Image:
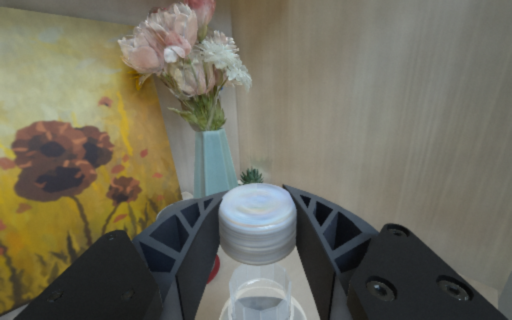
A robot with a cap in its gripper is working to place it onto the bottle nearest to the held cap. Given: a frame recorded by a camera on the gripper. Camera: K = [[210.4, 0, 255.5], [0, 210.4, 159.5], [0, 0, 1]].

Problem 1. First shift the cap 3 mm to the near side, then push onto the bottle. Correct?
No. Swing the cap's upper end 4.0 degrees to the far side, pivoting on its leading end. Then make that move, and push it straight on.
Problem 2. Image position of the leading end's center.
x=258, y=233
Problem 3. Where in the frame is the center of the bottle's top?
x=260, y=282
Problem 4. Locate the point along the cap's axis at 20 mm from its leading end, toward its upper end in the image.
x=257, y=202
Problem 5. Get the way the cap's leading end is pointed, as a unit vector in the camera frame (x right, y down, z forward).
[0.02, 0.92, 0.39]
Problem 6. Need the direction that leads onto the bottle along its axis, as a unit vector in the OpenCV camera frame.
[0.04, 0.95, 0.32]
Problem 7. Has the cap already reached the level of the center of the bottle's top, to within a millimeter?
No
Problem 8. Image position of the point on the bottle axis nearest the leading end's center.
x=258, y=237
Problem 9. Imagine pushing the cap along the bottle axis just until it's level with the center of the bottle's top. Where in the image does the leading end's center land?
x=259, y=278
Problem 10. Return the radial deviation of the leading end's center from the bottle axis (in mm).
3 mm
